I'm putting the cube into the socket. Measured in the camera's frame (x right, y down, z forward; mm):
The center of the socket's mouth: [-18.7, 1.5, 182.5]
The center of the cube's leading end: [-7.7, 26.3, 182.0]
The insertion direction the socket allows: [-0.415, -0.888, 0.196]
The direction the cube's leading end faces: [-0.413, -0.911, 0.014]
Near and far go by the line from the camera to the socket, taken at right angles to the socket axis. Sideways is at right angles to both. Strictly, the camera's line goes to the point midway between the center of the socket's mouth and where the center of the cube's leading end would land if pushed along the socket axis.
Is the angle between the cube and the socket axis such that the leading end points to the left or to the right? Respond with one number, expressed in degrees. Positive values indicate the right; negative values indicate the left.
0
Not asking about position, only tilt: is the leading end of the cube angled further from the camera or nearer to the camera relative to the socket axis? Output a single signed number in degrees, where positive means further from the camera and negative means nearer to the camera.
-11
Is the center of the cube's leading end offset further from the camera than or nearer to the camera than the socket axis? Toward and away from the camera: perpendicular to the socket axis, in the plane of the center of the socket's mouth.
Further
